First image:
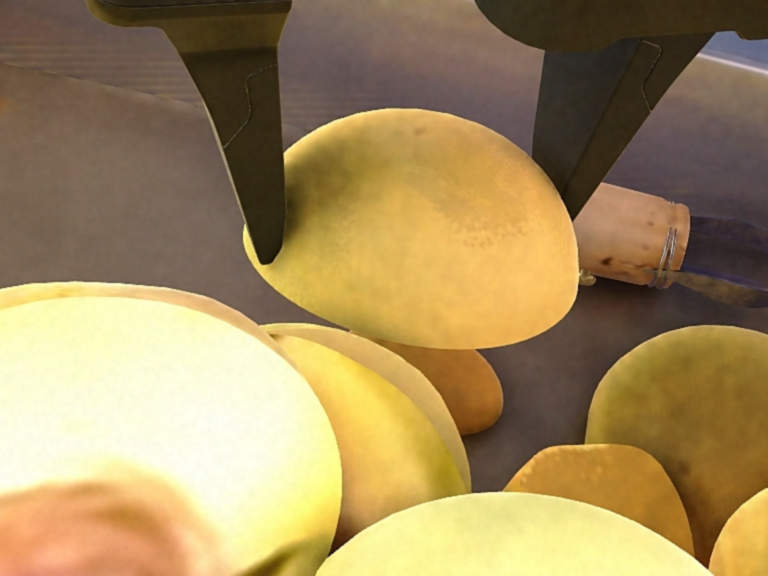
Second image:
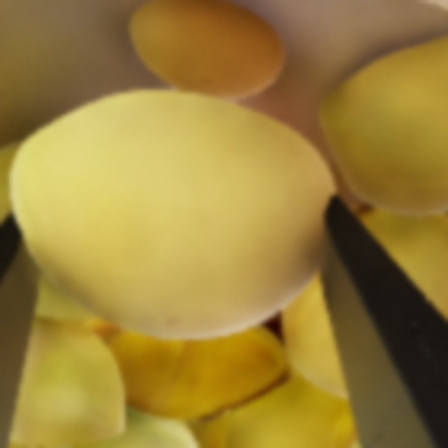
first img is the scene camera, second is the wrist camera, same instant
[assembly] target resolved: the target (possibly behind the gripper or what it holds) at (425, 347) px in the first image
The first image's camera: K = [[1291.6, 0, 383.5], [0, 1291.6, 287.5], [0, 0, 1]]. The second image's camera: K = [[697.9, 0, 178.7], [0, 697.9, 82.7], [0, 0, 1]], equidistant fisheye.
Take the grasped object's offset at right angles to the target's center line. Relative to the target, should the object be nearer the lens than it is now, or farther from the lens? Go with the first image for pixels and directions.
Farther

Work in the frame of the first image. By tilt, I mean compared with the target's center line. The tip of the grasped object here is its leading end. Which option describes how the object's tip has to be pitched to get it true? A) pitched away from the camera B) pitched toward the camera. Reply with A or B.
A

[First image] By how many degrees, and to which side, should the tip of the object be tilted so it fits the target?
4° to the left

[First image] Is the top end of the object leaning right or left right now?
Left

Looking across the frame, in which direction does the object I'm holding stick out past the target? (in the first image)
To the left.
